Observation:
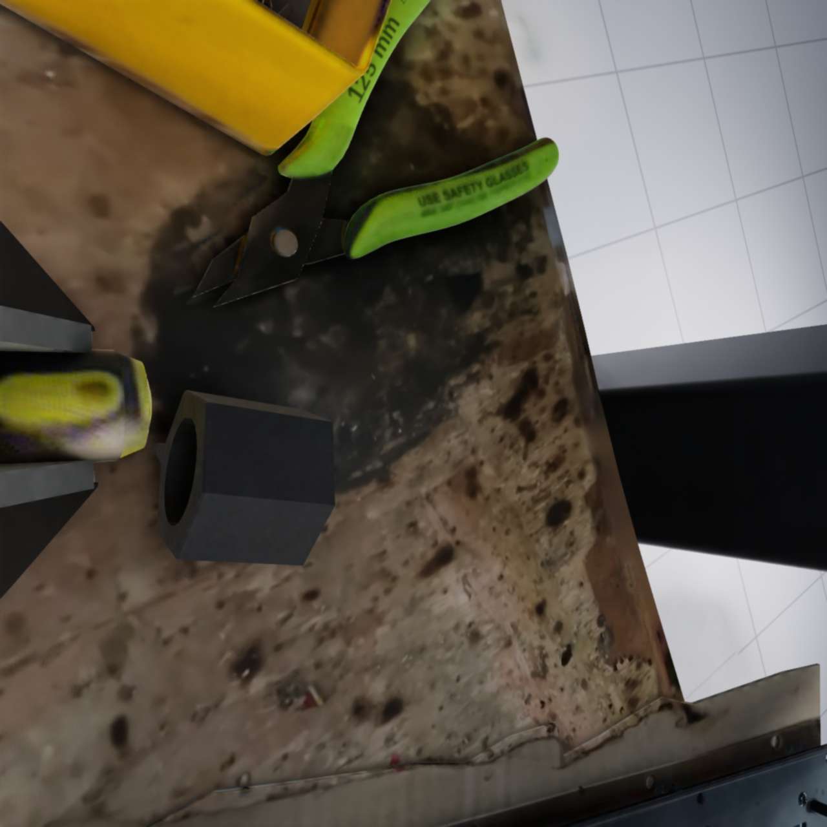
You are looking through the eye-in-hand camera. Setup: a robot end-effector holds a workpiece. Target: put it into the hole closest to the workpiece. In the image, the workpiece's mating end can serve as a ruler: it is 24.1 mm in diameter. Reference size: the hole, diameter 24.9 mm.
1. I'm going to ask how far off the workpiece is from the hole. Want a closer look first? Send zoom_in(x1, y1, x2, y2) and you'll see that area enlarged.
zoom_in(0, 230, 340, 570)
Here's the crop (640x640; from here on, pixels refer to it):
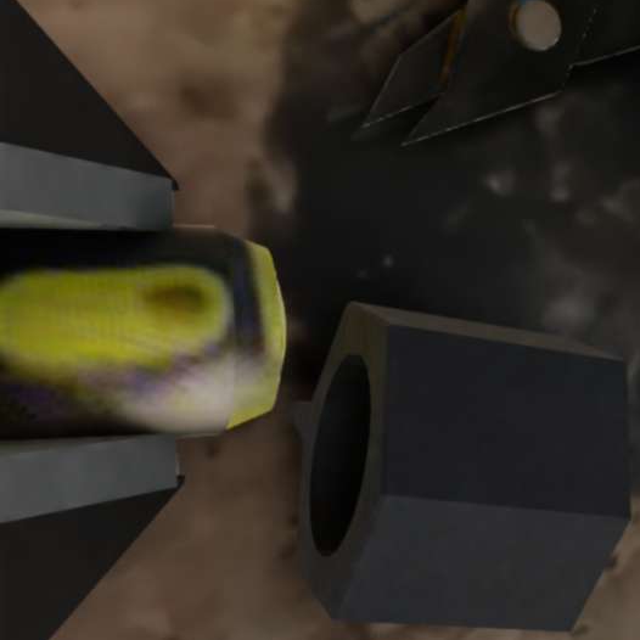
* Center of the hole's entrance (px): (338, 453)
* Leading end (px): (279, 329)
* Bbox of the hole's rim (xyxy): [309, 351, 370, 556]
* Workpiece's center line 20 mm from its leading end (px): (88, 333)
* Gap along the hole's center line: 10 mm
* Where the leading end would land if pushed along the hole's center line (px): (363, 341)
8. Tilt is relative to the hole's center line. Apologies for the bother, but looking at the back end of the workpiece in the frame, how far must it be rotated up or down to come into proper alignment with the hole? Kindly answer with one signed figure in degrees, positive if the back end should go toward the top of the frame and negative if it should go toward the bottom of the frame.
+10°
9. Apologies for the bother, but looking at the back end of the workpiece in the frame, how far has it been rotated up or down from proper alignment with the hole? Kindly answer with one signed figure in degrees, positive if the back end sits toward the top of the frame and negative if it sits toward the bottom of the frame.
-10°
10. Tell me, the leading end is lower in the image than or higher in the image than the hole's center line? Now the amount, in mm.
Higher, 14 mm
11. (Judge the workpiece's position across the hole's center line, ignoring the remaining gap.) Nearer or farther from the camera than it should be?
nearer
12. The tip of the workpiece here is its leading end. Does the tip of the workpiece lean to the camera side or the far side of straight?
It leans to the camera side, by 2°.
